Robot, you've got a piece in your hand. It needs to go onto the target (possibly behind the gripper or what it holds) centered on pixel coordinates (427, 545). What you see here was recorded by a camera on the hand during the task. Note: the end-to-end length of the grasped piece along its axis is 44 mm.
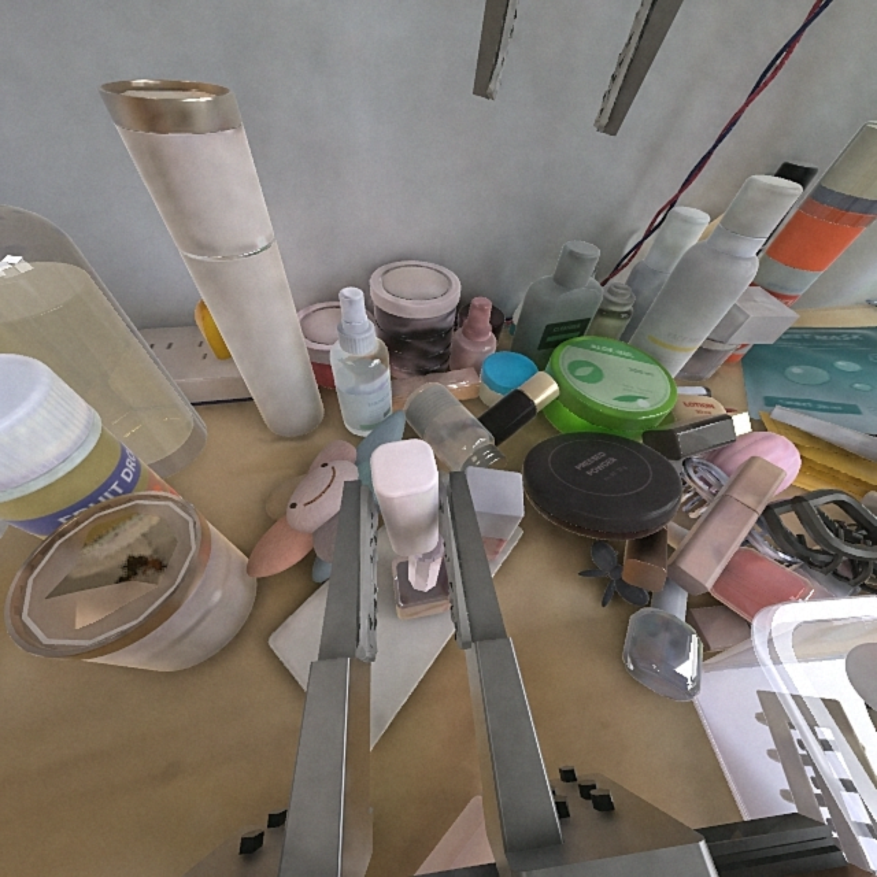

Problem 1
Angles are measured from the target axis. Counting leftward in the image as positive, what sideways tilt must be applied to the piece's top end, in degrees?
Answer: -4°
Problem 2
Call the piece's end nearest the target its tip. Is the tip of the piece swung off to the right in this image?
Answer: Yes.
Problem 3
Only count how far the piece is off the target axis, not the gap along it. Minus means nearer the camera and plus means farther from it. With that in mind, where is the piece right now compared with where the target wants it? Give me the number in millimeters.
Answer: -1.4 mm
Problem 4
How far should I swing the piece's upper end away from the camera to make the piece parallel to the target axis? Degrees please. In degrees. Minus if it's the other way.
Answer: +1
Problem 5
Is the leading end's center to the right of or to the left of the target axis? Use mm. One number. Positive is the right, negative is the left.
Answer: -5.4
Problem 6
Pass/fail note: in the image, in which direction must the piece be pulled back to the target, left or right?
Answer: Right
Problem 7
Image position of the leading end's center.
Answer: (413, 532)
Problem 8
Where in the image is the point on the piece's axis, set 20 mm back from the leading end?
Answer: (409, 506)
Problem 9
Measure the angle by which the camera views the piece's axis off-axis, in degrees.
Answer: 22
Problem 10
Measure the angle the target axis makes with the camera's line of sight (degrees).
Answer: 21
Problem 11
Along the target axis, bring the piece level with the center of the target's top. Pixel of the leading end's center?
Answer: (413, 547)
